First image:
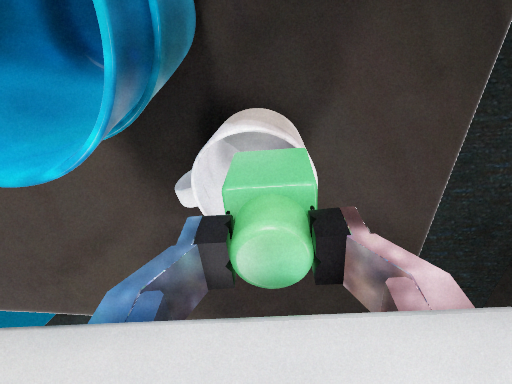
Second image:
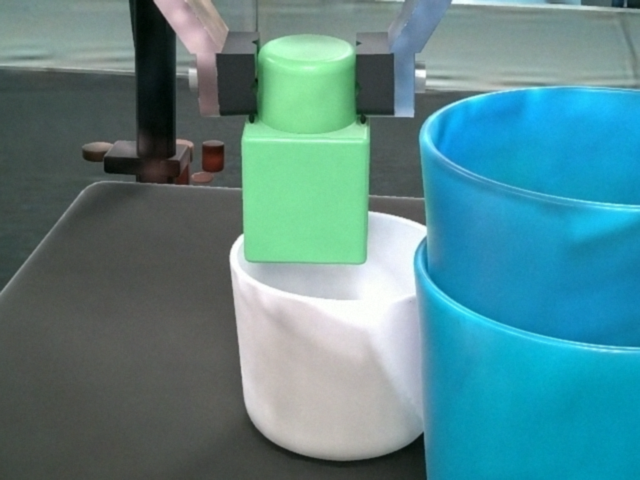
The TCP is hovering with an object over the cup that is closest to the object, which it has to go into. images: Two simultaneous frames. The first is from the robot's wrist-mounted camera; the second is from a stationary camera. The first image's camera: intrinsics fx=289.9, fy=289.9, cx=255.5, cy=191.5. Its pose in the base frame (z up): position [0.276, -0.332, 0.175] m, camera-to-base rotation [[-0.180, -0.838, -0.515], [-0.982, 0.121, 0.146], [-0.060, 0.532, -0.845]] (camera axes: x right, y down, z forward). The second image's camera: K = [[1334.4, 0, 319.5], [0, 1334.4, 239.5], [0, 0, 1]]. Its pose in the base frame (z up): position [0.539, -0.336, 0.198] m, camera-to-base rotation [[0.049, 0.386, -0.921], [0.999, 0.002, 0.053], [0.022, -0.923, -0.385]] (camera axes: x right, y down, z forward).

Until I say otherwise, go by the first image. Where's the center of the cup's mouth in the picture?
(252, 189)

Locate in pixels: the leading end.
(272, 182)

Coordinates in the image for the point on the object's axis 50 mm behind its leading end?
(271, 254)

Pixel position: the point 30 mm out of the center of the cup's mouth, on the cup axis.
(247, 228)

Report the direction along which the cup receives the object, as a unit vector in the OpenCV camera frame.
[0.06, -0.53, 0.84]

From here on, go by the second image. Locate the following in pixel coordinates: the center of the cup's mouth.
(345, 254)

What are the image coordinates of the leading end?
(307, 237)

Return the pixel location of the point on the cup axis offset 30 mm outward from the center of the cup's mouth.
(348, 151)

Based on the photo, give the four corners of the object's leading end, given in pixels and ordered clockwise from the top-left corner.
(253, 210), (367, 213), (366, 267), (243, 264)

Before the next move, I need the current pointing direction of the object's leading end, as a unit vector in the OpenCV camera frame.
[-0.01, 0.89, 0.46]

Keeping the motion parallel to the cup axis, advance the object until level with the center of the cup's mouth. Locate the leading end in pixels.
(307, 265)

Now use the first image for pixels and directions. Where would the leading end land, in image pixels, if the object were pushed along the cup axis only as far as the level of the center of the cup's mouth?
(272, 173)

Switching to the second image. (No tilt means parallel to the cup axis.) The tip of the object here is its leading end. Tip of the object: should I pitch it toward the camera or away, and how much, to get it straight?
Toward, 4.5°

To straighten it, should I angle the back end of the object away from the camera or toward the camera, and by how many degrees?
Away from the camera, 4.5 degrees

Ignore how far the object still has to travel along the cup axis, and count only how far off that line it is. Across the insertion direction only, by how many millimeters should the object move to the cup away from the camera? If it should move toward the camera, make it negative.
+8 mm

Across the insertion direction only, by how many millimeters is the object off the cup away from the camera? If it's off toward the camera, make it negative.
-8 mm

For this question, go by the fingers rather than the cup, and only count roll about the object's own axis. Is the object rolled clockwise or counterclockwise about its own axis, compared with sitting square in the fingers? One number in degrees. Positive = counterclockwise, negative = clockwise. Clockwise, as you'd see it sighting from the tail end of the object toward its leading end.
0.0

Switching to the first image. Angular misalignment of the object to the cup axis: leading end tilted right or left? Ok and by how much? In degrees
left, 0.1°
